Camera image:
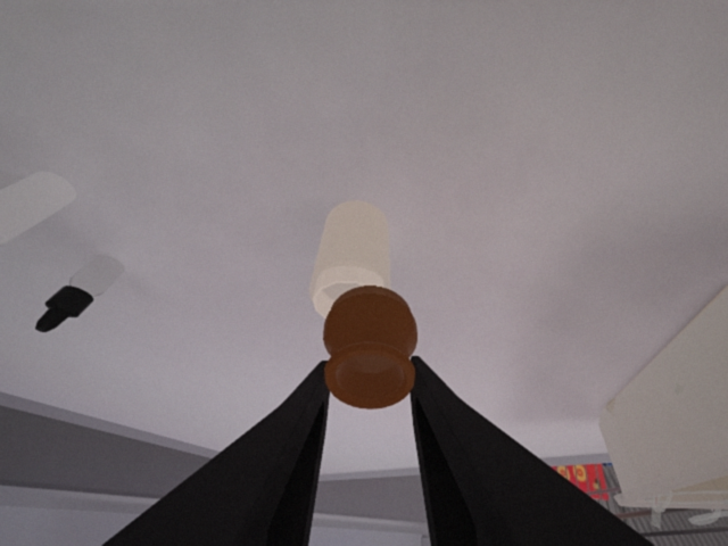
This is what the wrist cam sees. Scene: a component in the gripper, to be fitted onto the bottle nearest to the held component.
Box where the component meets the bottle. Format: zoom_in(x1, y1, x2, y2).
zoom_in(270, 260, 470, 460)
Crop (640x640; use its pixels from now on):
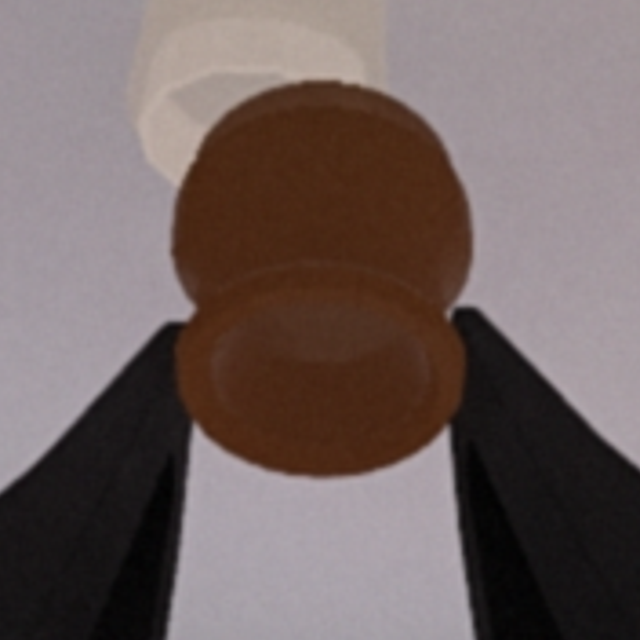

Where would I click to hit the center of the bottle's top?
x=253, y=143

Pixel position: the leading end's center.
x=322, y=193

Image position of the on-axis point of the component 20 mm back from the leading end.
x=320, y=296

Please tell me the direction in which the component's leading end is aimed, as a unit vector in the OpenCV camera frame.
[0.03, -0.49, 0.87]

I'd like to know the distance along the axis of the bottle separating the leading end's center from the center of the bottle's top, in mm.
7.5 mm

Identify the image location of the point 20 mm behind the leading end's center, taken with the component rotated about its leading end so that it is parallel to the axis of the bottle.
x=318, y=322

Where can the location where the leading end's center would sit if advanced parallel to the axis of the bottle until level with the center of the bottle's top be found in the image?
x=323, y=152

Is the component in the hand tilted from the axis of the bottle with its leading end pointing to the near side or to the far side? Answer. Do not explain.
far side

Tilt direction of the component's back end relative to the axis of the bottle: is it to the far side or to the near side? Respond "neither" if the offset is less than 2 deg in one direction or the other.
near side

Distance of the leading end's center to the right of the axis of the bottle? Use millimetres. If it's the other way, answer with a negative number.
10.6

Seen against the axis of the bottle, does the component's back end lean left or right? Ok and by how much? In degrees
0 deg

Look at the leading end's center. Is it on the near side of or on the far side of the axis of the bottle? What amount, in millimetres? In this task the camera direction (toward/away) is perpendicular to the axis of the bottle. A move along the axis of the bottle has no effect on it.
far side, 1.1 mm
